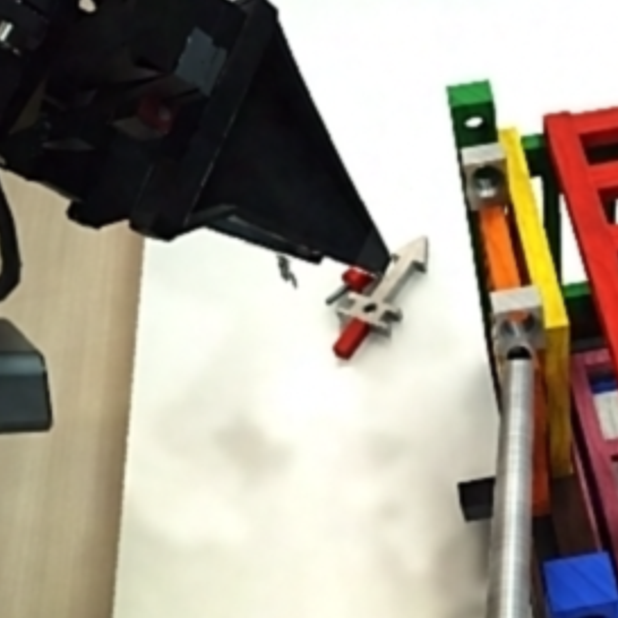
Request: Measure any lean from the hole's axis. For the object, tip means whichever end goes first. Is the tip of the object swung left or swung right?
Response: It's swung right.
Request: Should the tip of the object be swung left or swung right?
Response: It should be swung left.
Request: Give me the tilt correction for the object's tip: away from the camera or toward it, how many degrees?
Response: Toward the camera, 16°
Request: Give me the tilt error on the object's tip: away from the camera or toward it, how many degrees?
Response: Away from the camera, 16°
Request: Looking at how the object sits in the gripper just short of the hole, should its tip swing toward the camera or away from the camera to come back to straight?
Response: Its tip should swing 16° toward the camera.
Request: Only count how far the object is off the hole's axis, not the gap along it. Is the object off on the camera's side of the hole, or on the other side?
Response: the camera's side
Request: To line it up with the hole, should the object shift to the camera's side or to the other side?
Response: the other side
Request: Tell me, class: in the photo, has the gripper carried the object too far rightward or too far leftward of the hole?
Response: It has carried it too far leftward.
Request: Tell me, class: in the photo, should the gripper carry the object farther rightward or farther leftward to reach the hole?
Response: It should carry it farther rightward.
